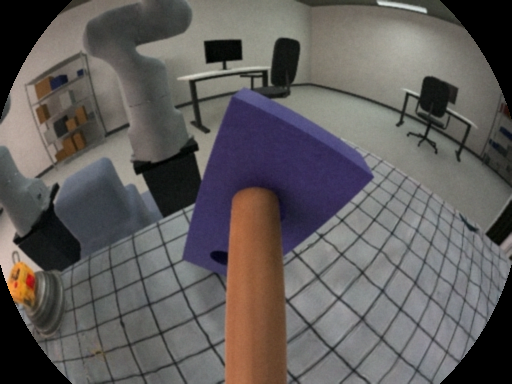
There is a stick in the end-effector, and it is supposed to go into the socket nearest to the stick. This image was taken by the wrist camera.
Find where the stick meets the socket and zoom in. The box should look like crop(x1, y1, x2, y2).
crop(90, 90, 360, 360)
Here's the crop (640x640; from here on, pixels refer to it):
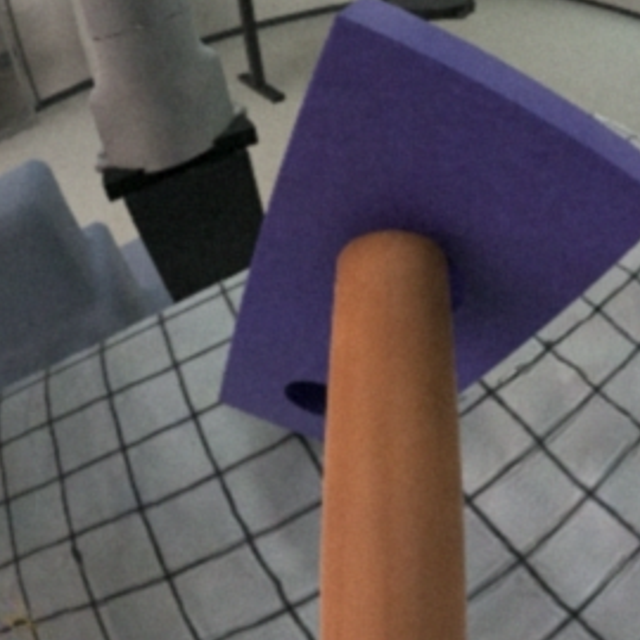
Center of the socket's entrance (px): [408, 287]
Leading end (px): [392, 262]
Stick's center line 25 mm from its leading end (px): [392, 367]
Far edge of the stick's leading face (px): [386, 289]
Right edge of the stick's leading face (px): [445, 264]
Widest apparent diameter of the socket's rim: 116 px
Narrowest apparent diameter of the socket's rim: 79 px
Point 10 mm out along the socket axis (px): [402, 318]
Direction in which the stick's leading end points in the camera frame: [0.00, -0.80, 0.60]
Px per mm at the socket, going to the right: 4.1
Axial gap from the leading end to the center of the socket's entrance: 3.3 mm
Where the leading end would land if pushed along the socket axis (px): [394, 252]

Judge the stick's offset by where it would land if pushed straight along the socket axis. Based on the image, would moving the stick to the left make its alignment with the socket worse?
Yes

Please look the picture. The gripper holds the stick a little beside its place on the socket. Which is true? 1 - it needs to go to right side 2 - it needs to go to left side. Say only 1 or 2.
1

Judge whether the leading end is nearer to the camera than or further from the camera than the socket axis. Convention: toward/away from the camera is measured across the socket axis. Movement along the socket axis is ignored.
Nearer

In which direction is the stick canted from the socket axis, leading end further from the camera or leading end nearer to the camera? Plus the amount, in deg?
11 deg nearer

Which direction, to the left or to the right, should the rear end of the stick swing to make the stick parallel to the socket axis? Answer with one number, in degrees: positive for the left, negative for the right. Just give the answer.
+10
